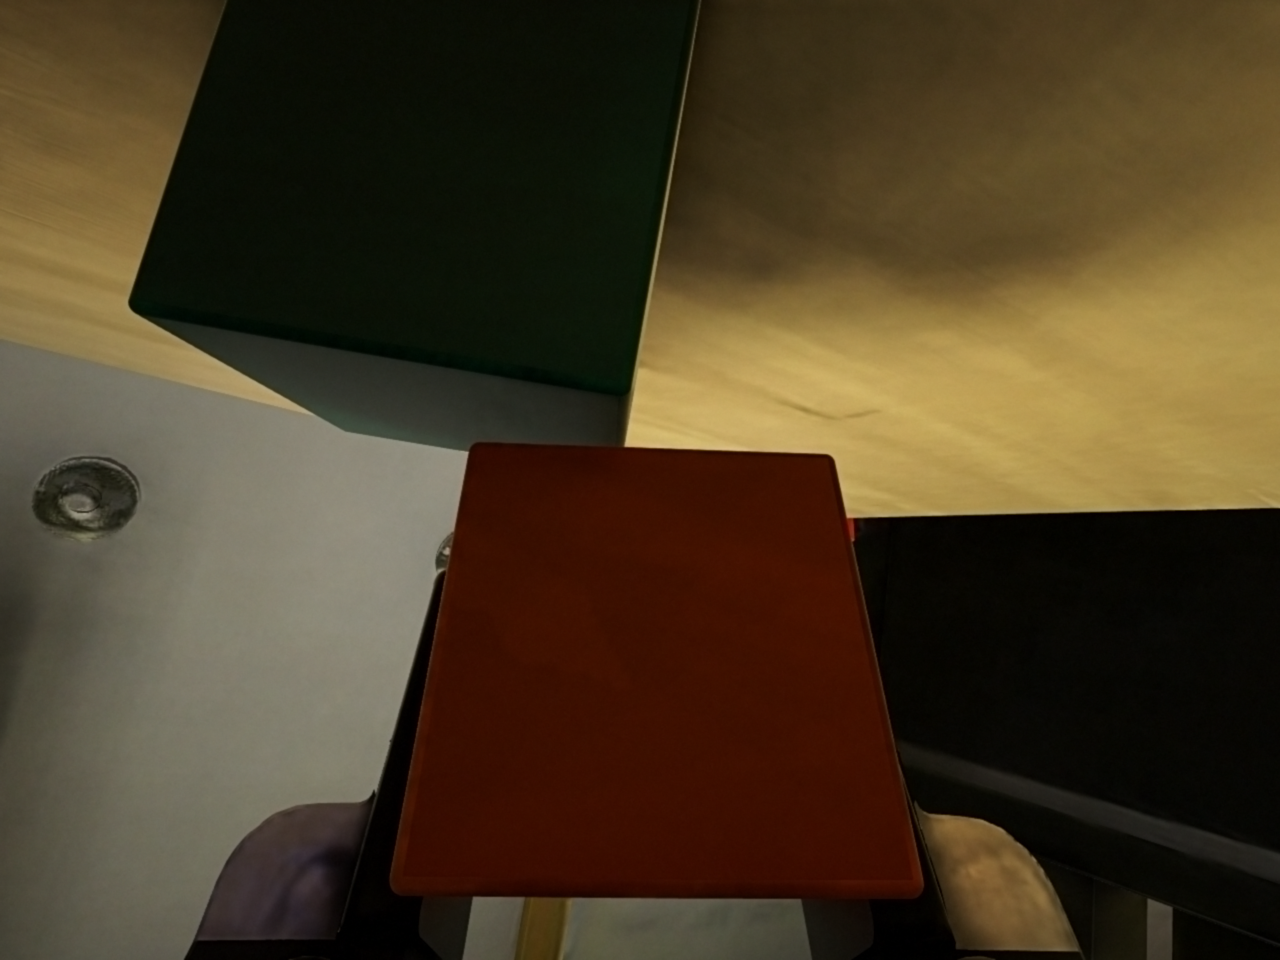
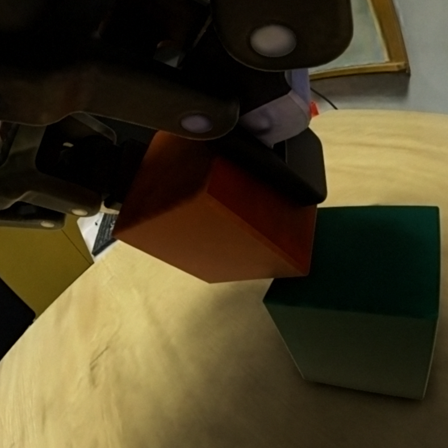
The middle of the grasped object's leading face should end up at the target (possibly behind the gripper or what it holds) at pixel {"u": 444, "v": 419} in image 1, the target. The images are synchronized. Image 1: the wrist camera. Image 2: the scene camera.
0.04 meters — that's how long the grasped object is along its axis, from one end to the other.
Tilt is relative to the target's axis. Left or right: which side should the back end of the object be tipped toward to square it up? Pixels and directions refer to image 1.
Left

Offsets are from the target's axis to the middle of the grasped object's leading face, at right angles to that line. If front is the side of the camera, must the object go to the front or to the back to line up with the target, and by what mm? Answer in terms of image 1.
To the back, 6.3 mm.

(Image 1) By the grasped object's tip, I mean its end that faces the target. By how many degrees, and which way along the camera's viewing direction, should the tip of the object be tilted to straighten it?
25° toward the camera

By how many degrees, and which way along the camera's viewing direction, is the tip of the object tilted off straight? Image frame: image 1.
25° away from the camera

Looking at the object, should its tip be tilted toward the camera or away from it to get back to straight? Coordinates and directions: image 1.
toward

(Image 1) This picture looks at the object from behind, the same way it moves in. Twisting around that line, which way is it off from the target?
Counterclockwise.

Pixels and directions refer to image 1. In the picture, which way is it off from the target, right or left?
right

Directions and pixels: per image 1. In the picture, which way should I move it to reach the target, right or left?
left

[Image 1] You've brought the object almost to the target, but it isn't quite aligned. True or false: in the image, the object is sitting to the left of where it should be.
False
